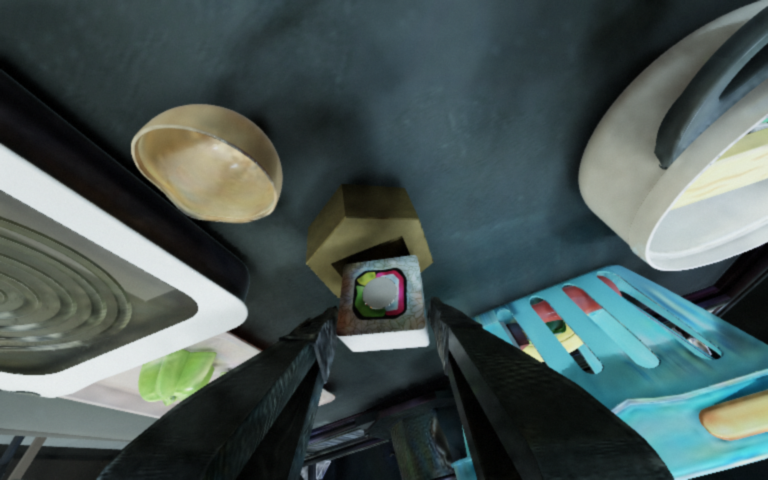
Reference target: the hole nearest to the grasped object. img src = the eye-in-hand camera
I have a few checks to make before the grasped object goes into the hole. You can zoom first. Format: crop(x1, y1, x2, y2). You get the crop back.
crop(270, 170, 450, 350)
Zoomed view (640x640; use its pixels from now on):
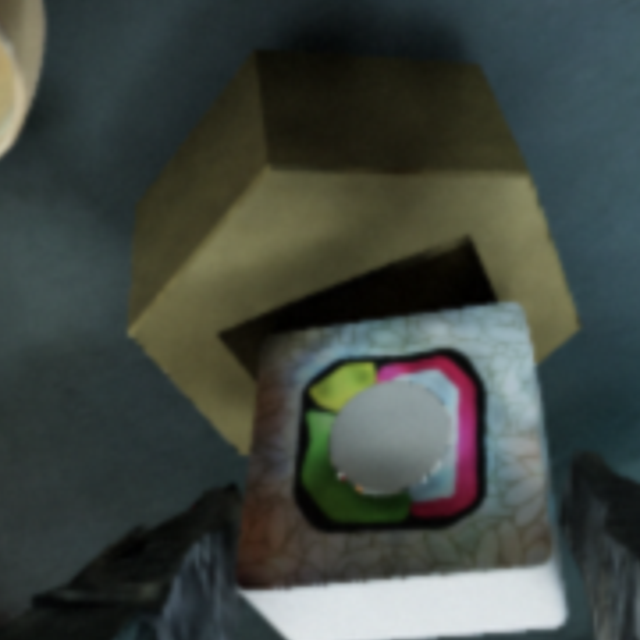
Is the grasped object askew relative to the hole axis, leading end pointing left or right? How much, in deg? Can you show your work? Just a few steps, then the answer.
Leading end at (405, 359)
30 mm back along its center line: (407, 559)
If it were straight, that would be at (449, 543)
The difference has a component of 44.1 px left
At about 8.06 px/mm, that's 44.1 / 8.06 = 5.5 mm
Its rear end leans asin(5.5 / 30) = 11° that way, so its leading end points right
Answer: Right, 11°
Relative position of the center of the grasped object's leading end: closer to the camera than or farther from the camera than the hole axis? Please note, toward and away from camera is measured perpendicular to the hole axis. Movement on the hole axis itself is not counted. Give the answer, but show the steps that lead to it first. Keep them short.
Leading end at (405, 359), hole at (369, 332)
Gap along the axis ≈ 4.1 mm
Pushed straight in, it lands at (400, 338)
Its miss has a component of 12.9 px farther from the camera
Scale that way ≈ 4.43 px/mm
Offset = 12.9 / 4.43 = 2.9 mm
Answer: Farther
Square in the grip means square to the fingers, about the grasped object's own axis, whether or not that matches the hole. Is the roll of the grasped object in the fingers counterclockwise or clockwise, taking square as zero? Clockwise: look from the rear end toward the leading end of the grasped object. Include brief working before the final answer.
Across its leading end, its midline runs from (285, 374) to (530, 343)
Square in the fingers, that would run from (281, 365) to (531, 353)
So it's rolled about 8° counterclockwise
Answer: Counterclockwise
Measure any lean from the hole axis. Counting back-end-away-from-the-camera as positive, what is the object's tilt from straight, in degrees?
5 degrees
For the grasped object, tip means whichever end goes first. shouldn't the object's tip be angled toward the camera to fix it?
no
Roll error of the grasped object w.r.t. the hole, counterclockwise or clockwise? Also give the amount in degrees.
Clockwise, 7°
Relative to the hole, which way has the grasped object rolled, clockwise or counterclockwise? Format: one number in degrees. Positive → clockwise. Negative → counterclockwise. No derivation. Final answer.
7
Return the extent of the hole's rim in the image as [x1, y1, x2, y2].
[214, 232, 511, 418]
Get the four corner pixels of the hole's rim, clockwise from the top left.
(214, 332), (468, 232), (511, 332), (284, 418)
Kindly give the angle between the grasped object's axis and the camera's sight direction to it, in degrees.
56°
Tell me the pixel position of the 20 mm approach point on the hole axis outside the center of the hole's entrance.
(392, 443)
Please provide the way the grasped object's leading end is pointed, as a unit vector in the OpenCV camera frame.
[-0.01, -0.76, 0.65]
